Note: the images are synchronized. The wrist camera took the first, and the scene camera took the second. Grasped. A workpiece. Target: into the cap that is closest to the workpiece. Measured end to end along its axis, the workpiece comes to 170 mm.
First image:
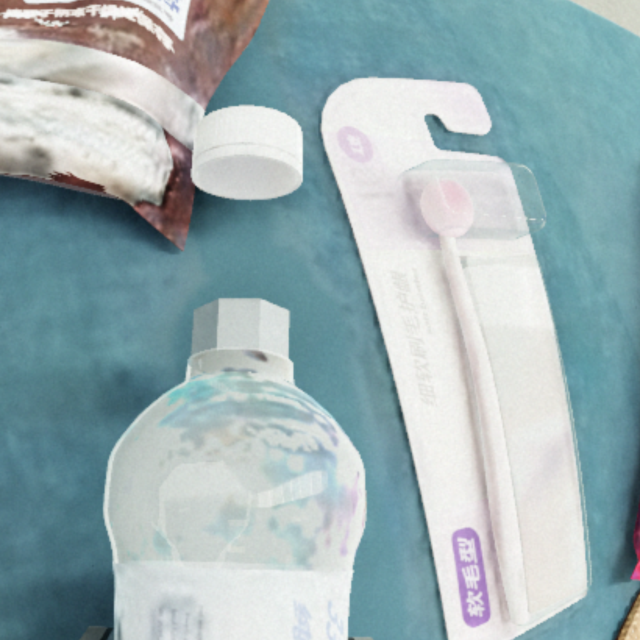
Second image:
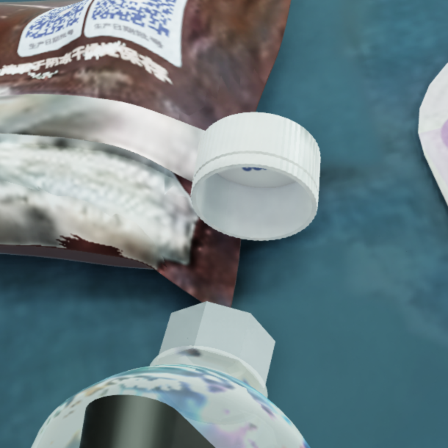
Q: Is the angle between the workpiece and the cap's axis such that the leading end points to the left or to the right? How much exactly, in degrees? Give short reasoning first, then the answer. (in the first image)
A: Leading end at (242, 317)
50 mm back along its center line: (234, 515)
If it were straight, that would be at (236, 514)
The difference has a component of 1.8 px to the left
At about 4.09 px/mm, that's 1.8 / 4.09 = 0.4 mm
Its back end leans asin(0.4 / 50) = 0° that way
Answer: 0°

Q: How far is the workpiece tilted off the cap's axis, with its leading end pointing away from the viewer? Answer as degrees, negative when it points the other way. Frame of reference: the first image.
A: +10

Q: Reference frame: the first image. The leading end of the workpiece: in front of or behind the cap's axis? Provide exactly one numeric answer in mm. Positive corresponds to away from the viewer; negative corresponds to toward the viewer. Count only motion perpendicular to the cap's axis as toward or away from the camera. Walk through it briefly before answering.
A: The first image: leading end at (242, 317), cap at (246, 179)
The second image: leading end at (219, 340), cap at (253, 203)
Let g be the gap along the axis, d the offset away from the first image's camera, and s the offset to the right in the first image
s ≈ 0.1 mm
In the first image it looks 35.1 mm out along the axis: 0.9 g + 0.44 d = 35.1
In the second image it looks -4.1 mm across the axis (right is positive): 0.58 d + 0.81 s = -4.1
Solving: g = 42.5 mm, d = -7.2 mm
Answer: -7.2
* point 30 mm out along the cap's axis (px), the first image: (243, 277)
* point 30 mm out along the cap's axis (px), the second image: (242, 309)
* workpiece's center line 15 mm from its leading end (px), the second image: (205, 394)
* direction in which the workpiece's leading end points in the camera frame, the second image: [0.22, -0.68, 0.70]
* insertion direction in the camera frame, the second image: [0.12, -0.78, 0.61]
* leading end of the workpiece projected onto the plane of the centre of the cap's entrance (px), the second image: (238, 186)
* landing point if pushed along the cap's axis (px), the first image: (247, 168)
